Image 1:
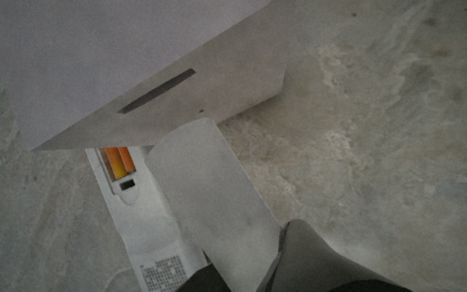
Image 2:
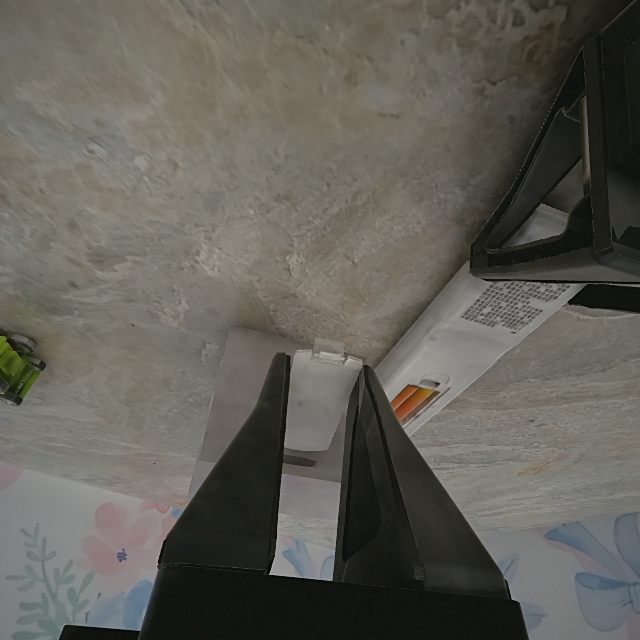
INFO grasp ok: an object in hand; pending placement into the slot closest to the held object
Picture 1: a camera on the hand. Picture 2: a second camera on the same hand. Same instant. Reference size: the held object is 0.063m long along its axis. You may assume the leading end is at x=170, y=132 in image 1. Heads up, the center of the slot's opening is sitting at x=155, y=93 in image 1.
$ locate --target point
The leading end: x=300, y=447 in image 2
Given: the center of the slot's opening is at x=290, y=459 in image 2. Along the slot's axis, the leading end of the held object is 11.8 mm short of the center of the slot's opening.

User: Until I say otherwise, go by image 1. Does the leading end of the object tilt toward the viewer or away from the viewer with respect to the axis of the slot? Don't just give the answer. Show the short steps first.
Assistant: If it were straight, the object would be seen about 75° from end-on
It's seen about 79° from end-on
Its tail end leans 79 - 75 = 4° away from the viewer, so its leading end points toward the viewer
So: toward
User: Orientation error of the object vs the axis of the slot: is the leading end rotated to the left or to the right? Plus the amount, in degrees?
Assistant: 11 deg left
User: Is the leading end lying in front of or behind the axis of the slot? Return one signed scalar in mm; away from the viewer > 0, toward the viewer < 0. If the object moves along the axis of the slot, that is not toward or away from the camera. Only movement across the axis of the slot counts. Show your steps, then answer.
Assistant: Image 1: leading end at x=170, y=132, slot at x=155, y=93
Image 2: leading end at x=300, y=447, slot at x=290, y=459
Let g be the gap along the axis, d the offset away from image 1's camera, and s the offset to the right in image 1
s ≈ 0.0 mm
In image 1 it looks 11.2 mm out along the axis: 0.89 g + 0.45 d = 11.2
In image 2 it looks 6.5 mm out along the axis: 0.43 g + 0.9 d - 0.04 s = 6.5
Solving: g = 11.8 mm, d = 1.6 mm
So: 1.6
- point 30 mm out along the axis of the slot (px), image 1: x=195, y=192
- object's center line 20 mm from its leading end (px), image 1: x=208, y=189
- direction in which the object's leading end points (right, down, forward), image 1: [-0.54, -0.84, -0.06]
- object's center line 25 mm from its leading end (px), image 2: x=310, y=415
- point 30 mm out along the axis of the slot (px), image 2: x=310, y=434
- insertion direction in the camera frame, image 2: [-0.33, 0.61, 0.72]
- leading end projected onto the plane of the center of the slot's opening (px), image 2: x=292, y=457
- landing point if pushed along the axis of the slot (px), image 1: x=156, y=95
